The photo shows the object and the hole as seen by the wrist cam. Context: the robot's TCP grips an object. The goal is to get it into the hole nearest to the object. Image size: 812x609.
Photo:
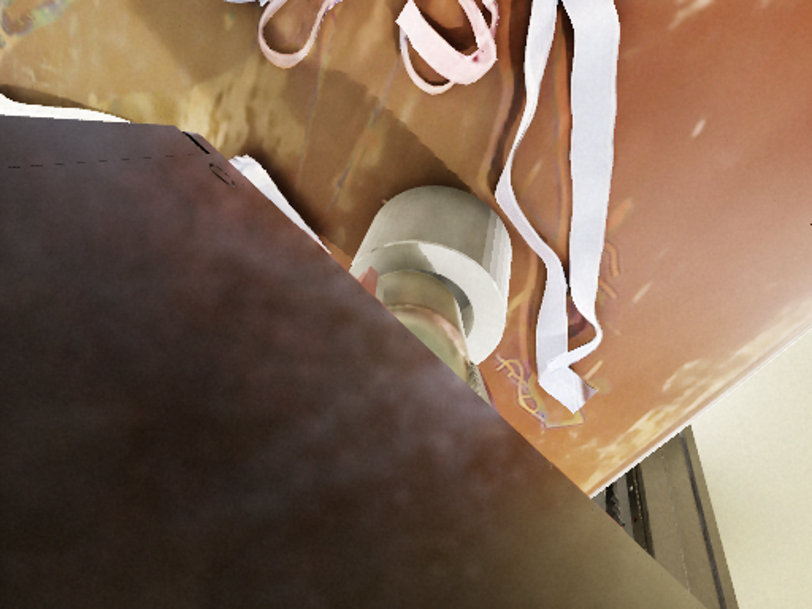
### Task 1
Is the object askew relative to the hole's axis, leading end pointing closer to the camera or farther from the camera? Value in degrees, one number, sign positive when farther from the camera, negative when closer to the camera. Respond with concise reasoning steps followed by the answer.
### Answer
If it were straight, the object would be seen about 39° from end-on
It's seen about 19° from end-on
Its tail end leans 39 - 19 = 20° closer to the camera, so its leading end points farther from the camera
Final answer: 20

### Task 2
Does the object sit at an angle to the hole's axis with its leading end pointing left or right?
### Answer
Left
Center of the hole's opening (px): (420,314)
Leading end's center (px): (406,321)
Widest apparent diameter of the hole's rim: 107 px
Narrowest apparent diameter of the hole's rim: 84 px
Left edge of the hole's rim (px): (369,299)
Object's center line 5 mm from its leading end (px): (406,326)
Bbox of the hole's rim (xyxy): [368, 269, 473, 355]
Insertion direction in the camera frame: [0.19, -0.58, 0.79]
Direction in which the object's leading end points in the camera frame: [0.02, -0.30, 0.95]
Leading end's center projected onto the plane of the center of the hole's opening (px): (410,310)
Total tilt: 21°
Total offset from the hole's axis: 4.1 mm
